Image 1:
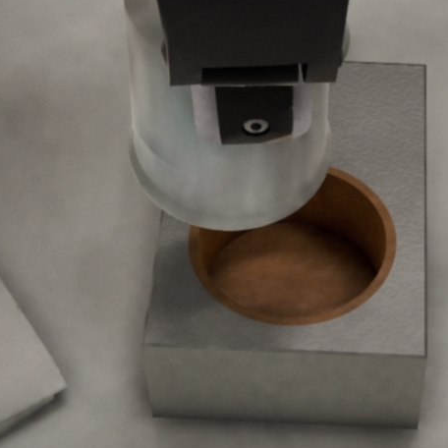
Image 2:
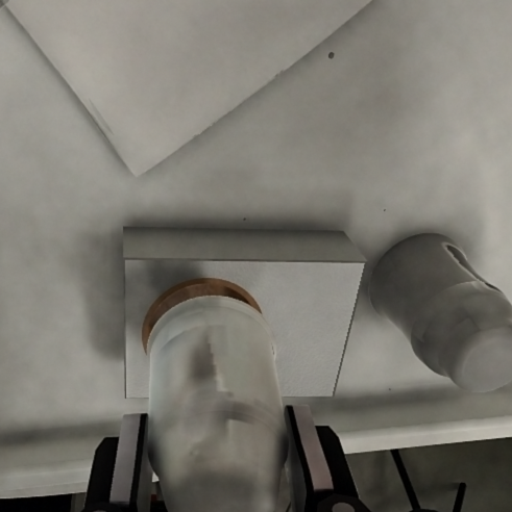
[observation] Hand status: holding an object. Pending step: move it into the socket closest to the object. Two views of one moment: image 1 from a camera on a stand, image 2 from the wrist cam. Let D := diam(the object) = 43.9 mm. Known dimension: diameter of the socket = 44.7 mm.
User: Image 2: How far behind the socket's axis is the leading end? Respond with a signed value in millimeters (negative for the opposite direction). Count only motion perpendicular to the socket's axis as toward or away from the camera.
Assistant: -13.4

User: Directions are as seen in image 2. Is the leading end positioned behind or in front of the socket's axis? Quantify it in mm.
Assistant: 13.4 mm in front

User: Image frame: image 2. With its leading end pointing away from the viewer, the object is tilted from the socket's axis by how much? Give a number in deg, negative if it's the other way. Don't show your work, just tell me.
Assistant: -1

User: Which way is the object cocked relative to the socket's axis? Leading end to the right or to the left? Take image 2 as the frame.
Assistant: right

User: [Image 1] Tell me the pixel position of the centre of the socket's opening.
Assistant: [292, 239]

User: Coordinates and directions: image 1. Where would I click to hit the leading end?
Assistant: [230, 148]

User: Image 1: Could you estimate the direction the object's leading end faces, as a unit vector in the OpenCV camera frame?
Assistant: [-0.05, 0.55, 0.83]

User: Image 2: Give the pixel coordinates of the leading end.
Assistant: [211, 351]

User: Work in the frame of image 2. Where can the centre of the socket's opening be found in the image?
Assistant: [203, 334]

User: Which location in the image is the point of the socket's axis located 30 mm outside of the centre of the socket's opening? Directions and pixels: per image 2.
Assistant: [212, 376]

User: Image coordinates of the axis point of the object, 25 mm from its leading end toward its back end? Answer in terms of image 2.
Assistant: [214, 396]

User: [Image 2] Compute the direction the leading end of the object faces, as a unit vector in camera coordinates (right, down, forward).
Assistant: [-0.01, -0.62, 0.78]

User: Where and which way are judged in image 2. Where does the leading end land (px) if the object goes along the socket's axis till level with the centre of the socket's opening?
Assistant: [200, 304]

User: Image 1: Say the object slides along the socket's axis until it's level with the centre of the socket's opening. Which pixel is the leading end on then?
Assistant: [235, 243]

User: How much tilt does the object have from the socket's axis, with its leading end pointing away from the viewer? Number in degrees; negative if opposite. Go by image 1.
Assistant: 5

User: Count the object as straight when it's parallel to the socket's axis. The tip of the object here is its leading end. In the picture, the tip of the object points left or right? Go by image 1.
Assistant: left
